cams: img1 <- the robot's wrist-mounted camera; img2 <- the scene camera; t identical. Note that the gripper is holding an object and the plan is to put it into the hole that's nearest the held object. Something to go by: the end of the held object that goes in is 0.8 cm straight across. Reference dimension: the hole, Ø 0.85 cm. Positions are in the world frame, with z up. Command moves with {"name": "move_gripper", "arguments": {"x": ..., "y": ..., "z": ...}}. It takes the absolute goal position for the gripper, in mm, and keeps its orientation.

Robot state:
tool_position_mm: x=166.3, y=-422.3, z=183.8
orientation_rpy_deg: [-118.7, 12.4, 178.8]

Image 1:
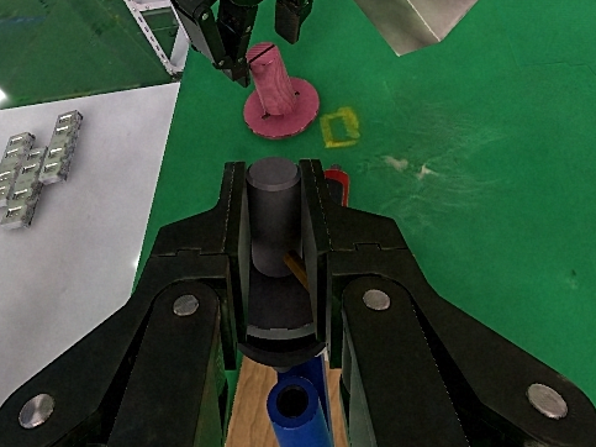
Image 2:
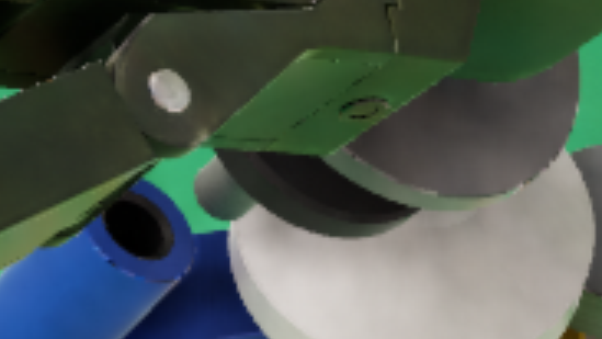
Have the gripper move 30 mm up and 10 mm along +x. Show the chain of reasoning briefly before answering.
Now at x=166.3, y=-422.3, z=183.8
Move by x=10.0, y=0.0, z=30.0
x: 166.3 + 10.0 = 176.3
y: -422.3 + 0.0 = -422.3
z: 183.8 + 30.0 = 213.8
Final answer: {"name": "move_gripper", "arguments": {"x": 176.3, "y": -422.3, "z": 213.8}}
